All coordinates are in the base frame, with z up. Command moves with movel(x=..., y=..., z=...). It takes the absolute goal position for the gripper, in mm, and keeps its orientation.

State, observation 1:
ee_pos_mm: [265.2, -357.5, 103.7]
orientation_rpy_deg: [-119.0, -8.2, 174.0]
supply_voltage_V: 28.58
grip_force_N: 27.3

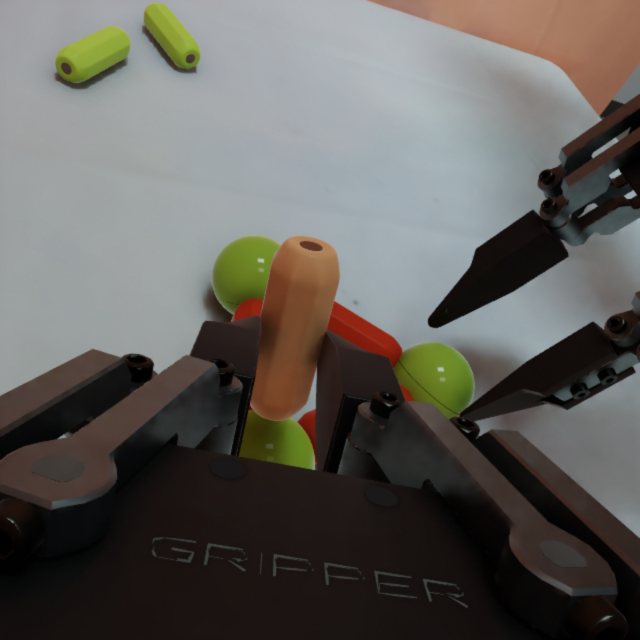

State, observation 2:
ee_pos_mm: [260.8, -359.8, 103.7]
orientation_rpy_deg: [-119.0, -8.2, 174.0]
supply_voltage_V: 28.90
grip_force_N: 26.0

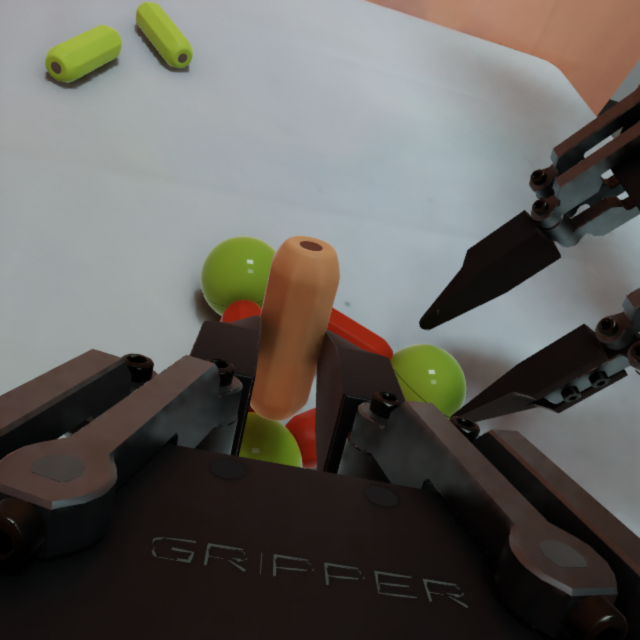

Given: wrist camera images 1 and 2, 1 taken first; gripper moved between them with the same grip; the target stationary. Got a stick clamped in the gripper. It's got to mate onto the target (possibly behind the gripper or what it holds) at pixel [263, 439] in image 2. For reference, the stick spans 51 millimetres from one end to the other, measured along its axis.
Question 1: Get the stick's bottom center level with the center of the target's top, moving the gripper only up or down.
movel(x=260.8, y=-359.8, z=90.0)
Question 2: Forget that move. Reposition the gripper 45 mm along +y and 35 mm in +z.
movel(x=260.8, y=-314.8, z=138.7)
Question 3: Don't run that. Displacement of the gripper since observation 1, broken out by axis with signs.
[-4.4, -2.3, 0.0]
